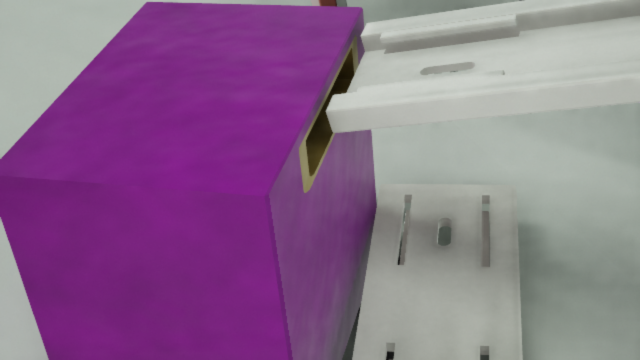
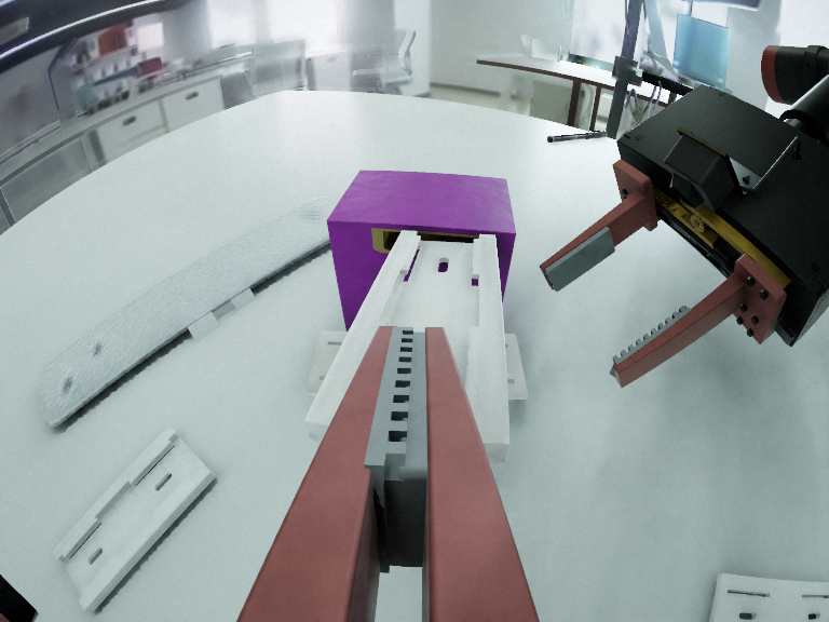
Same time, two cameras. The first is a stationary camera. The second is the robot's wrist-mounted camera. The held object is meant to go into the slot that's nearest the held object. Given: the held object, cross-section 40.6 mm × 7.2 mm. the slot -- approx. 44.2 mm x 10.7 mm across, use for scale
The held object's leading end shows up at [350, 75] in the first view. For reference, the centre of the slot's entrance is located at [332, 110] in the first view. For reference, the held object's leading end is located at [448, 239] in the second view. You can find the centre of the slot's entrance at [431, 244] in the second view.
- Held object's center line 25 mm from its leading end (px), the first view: [453, 62]
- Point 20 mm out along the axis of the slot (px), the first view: [416, 115]
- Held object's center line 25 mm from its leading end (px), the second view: [442, 263]
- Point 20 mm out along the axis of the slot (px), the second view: [426, 271]
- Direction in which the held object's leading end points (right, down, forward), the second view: [0.16, -0.53, 0.83]
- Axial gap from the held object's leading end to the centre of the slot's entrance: 3.1 mm
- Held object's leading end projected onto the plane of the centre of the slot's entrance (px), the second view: [448, 235]
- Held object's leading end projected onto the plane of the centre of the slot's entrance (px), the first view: [337, 74]

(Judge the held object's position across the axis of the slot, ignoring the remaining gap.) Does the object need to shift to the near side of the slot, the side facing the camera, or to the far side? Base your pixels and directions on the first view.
near

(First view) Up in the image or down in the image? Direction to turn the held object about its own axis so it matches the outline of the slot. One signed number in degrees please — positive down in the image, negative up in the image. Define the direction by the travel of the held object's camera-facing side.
-2.5

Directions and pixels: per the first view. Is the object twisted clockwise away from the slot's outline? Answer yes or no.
No

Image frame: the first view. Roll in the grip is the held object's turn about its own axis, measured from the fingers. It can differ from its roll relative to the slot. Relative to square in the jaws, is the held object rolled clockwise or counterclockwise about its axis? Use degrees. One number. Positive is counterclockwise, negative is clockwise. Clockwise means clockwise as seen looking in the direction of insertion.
1.7

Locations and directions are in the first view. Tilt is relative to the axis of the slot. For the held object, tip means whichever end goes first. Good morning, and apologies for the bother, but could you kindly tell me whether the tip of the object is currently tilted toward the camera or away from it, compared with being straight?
Away

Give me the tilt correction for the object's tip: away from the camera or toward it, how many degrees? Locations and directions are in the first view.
Toward the camera, 6.7°

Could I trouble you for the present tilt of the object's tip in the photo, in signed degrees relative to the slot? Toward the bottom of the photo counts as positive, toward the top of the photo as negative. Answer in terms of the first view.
+8.8°

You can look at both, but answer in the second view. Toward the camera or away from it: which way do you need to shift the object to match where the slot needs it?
Away
